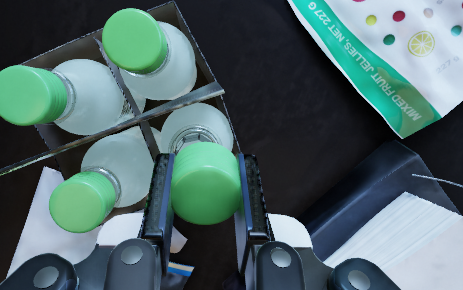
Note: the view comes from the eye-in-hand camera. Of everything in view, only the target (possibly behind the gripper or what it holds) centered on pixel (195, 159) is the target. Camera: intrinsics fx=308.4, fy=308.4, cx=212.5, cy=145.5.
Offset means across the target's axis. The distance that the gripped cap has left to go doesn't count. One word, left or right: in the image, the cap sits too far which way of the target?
right
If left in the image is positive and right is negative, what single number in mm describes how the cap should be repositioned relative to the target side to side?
+4.3 mm
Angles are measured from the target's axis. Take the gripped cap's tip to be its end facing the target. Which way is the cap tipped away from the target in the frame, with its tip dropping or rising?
rising
